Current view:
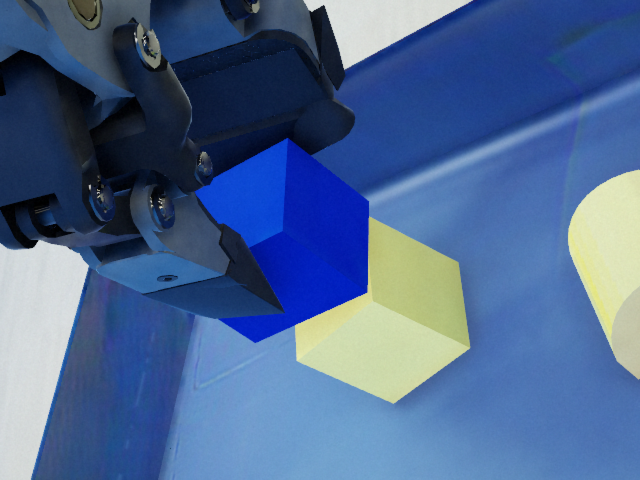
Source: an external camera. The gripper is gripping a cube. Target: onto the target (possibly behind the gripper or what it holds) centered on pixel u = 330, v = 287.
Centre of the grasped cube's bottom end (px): (312,272)
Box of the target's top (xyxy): [291, 213, 372, 361]
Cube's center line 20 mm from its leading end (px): (257,233)
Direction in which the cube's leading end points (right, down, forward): [0.65, 0.47, 0.60]
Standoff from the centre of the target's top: 4.2 mm
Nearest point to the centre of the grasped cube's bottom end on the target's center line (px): (316,280)
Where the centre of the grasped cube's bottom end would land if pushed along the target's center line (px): (325,279)
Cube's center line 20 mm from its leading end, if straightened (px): (246,240)

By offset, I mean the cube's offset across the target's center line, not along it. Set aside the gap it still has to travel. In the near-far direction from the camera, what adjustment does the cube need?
Move it nearer the camera.

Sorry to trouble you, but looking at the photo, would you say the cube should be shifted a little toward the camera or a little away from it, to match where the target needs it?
toward

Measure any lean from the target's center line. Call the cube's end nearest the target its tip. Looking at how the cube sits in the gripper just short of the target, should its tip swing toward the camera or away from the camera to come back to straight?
Its tip should swing 7° toward the camera.

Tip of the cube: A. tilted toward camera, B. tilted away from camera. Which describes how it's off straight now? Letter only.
B

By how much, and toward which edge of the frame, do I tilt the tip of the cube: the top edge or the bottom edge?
7° toward the top edge

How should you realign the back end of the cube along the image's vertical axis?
Tilt it down

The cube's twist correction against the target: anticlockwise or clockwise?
The twist correction is anticlockwise.
